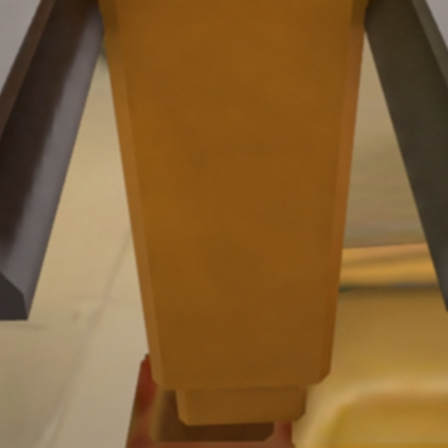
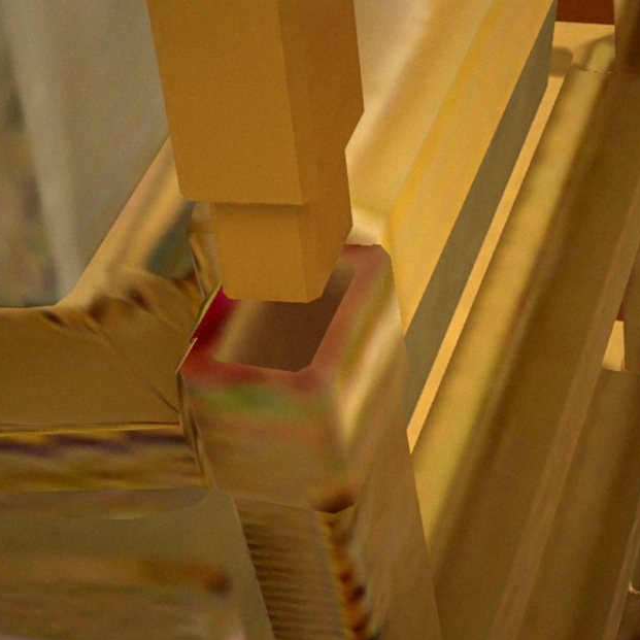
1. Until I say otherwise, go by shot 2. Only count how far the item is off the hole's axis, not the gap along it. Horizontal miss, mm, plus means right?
2.5 mm
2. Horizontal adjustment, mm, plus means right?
-2.5 mm
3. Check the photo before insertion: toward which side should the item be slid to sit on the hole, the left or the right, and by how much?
The left, 2.5 mm
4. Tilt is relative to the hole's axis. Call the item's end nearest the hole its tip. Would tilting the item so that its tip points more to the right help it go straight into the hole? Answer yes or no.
yes
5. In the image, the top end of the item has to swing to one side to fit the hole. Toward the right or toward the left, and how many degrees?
Toward the left, 4.2°
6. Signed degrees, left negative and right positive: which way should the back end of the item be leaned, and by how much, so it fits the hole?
-4.2°
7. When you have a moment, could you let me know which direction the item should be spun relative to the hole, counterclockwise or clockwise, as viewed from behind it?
Clockwise
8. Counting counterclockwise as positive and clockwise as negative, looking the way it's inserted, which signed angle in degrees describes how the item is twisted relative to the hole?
6.8°
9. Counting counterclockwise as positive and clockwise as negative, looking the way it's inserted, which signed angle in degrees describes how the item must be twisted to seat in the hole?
-6.8°
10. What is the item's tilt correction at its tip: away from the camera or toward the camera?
The tip needs 8.9° away from the camera.
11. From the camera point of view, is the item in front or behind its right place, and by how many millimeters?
Behind, 6.5 mm
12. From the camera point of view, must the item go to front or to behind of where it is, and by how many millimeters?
To front, 6.5 mm
